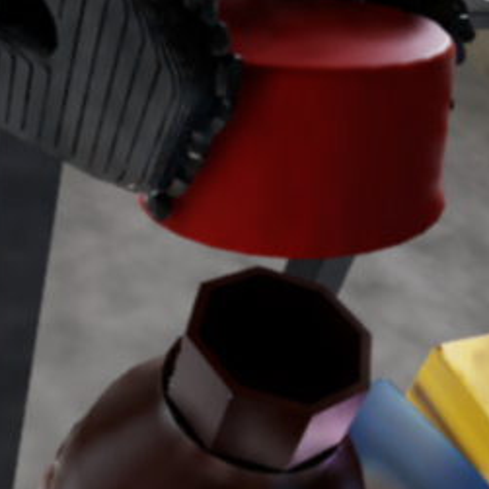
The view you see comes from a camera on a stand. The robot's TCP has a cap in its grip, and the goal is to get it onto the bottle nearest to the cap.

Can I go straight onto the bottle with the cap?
No. Tilt the cap's rear end 17° right and 8° closer to the camera, pivoting on its bottom. Move the cap 5.7 mm right and 5.1 mm farther from the camera. Then push it straight on.
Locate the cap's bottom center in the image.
(290, 185)
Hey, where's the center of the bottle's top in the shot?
(285, 335)
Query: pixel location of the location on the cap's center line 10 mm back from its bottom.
(295, 88)
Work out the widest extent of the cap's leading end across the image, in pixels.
309
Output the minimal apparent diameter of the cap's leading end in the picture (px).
125
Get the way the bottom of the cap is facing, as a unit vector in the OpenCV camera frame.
[-0.04, 0.88, 0.48]
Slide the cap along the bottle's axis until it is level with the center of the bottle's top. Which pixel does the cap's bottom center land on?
(230, 345)
